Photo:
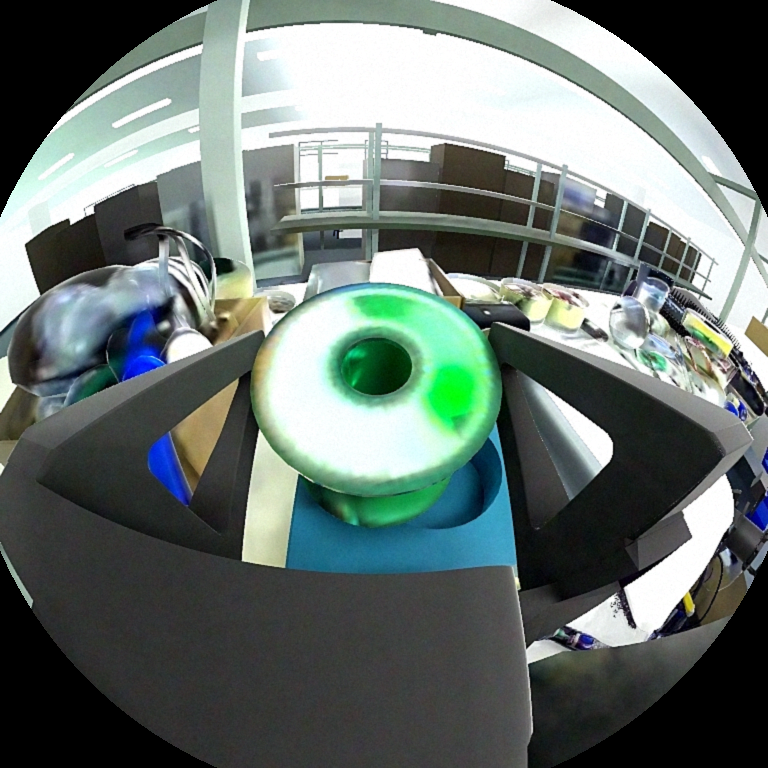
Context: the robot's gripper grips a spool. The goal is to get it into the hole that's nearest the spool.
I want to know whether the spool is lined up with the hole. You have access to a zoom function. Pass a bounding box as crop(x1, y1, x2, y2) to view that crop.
crop(200, 260, 580, 640)
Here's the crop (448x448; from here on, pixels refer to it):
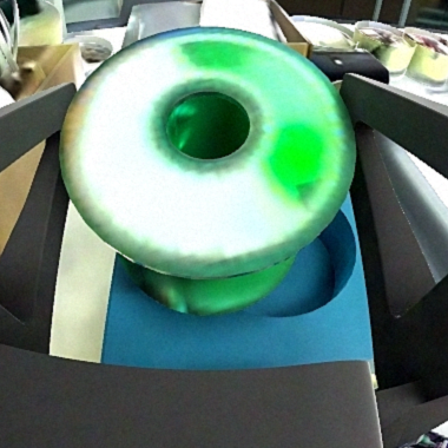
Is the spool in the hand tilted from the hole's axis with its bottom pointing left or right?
left
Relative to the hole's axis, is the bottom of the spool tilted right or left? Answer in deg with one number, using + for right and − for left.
-3
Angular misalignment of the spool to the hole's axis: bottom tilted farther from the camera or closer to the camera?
farther
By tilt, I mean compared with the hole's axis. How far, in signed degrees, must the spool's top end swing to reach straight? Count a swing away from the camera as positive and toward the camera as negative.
+16°
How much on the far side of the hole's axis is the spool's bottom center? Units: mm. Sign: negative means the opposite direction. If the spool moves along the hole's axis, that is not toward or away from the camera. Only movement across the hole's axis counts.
-7.2
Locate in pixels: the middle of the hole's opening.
(274, 236)
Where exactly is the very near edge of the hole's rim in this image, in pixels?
(266, 316)
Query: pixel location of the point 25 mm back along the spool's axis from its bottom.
(207, 198)
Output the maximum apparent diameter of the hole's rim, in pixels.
170
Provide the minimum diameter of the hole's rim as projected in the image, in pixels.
140
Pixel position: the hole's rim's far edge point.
(279, 175)
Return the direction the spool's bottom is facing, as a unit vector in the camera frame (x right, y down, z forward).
[-0.03, 0.54, 0.84]
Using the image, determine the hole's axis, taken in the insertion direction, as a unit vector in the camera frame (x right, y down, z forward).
[-0.04, 0.75, 0.66]
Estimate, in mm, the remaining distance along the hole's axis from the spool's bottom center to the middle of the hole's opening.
13.0 mm
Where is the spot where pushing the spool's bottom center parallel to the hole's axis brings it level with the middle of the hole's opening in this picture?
(206, 238)
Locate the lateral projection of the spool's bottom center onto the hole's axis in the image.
(279, 220)
